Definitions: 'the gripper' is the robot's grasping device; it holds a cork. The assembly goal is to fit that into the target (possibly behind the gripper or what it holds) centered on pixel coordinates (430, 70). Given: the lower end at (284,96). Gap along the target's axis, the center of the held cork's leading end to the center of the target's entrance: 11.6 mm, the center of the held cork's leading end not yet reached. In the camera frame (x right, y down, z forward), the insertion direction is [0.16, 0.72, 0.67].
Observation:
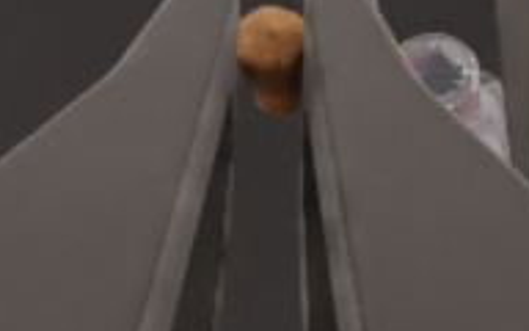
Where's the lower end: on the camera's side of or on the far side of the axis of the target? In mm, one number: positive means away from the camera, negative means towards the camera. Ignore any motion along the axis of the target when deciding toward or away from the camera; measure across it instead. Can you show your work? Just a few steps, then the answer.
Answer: Lower end at (284,96), target at (430,70)
Gap along the axis ≈ 11.6 mm
Pushed straight in, it lands at (302,162)
Its miss has a component of 60.9 px towards the camera
Scale that way ≈ 7.89 px/mm
Offset = 60.9 / 7.89 = 7.7 mm
Final answer: -7.7
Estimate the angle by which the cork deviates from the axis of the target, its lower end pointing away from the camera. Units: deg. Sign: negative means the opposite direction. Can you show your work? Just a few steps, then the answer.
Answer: Lower end at (284,96)
10 mm back along its center line: (267,34)
If it were straight, that would be at (267,35)
The difference has a component of 0.8 px away from the camera
At about 8.27 px/mm, that's 0.8 / 8.27 = 0.1 mm
Its top leans asin(0.1 / 10) = 1° that way, so its lower end points towards the camera
Final answer: -1
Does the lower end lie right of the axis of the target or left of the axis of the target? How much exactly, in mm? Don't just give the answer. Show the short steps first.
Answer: Lower end at (284,96), target at (430,70)
Gap along the axis ≈ 11.6 mm
Pushed straight in, it lands at (302,162)
Its miss has a component of 145.4 px left
Scale that way ≈ 9.47 px/mm
Offset = 145.4 / 9.47 = 15.4 mm
Final answer: left, 15.4 mm
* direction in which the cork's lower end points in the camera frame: [0.15, 0.73, 0.67]
